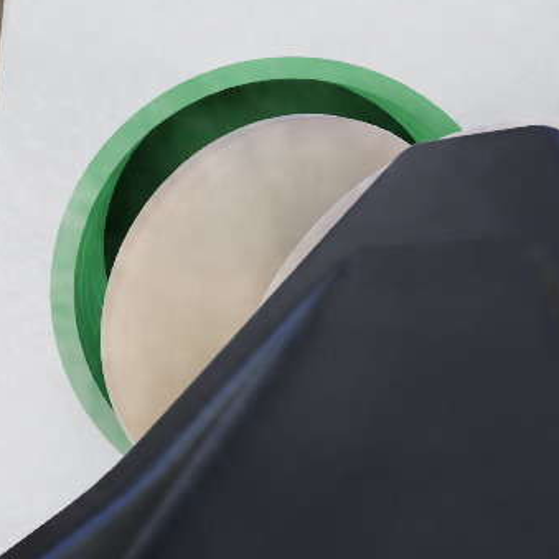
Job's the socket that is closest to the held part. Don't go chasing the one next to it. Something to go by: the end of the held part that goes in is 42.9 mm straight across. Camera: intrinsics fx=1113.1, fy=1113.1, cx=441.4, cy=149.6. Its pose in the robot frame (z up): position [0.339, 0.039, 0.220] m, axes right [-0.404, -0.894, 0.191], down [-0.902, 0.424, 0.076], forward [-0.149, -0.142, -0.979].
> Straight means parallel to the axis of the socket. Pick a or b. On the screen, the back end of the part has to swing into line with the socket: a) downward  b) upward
b

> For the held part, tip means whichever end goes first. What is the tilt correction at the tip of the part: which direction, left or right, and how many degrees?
Right, 23°

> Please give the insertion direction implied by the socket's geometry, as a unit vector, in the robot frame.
[0.00, 0.00, -1.00]

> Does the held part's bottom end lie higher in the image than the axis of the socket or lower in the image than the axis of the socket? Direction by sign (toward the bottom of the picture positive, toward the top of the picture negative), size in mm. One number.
0

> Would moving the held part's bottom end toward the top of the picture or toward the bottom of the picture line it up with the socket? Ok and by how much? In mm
0 mm
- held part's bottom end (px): [298, 310]
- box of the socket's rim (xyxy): [74, 79, 500, 493]
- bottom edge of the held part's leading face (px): [294, 501]
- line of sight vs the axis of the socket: 12°
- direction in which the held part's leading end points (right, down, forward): [-0.56, -0.12, 0.82]

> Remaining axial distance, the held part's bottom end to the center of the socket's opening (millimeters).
Can't tell exactly from nearly end-on: about 3 to 16 mm. A look from the side would help.
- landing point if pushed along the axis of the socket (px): [292, 291]
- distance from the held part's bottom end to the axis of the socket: 0 mm
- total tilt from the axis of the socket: 24°
